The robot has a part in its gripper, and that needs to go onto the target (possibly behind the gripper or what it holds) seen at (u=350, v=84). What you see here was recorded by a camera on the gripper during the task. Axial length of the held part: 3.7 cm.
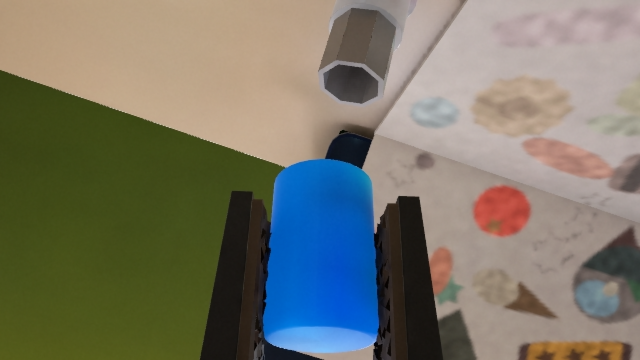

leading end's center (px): [323, 186]
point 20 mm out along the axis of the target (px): [334, 146]
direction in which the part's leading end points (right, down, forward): [0.02, -0.85, 0.53]
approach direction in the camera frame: [0.24, -0.86, 0.46]
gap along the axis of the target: 30 mm
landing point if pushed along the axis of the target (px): [348, 92]
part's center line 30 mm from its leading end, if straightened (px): [291, 305]
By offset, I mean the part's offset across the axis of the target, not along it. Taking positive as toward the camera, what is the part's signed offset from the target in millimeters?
-3 mm
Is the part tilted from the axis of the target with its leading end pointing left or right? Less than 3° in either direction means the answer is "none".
left
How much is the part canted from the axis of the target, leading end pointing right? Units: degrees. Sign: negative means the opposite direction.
-12.0
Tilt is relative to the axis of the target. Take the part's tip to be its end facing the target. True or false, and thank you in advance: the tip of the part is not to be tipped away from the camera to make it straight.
True
